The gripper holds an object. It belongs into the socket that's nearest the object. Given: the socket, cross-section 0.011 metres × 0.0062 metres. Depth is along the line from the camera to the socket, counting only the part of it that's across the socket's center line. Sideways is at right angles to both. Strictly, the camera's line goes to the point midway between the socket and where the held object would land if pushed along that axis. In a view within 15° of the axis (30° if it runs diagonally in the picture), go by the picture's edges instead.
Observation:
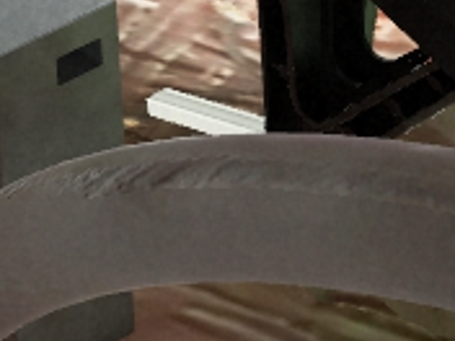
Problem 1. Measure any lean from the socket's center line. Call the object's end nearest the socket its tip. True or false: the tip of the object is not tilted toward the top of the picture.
True

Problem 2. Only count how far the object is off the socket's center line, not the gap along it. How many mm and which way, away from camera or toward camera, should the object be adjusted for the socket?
3.9 mm toward the camera.

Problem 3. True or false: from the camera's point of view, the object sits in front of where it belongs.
False
